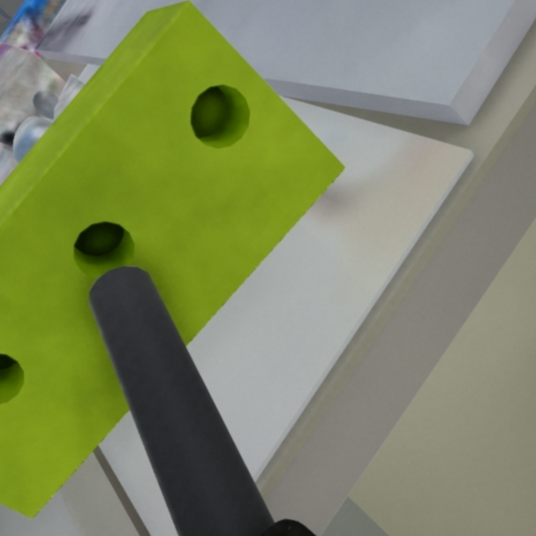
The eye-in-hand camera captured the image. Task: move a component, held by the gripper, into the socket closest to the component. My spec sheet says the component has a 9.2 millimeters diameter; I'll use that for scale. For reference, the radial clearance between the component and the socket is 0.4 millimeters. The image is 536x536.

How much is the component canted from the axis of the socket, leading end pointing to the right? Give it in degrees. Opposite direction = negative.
-3
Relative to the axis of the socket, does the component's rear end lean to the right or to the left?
right
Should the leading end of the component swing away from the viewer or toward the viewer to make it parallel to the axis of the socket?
away
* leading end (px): [119, 287]
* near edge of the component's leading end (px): [111, 265]
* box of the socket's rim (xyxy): [73, 222, 134, 279]
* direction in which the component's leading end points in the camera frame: [-0.40, -0.65, 0.65]
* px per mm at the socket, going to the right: 6.3
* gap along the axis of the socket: 15.6 mm
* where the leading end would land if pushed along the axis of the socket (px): [105, 251]
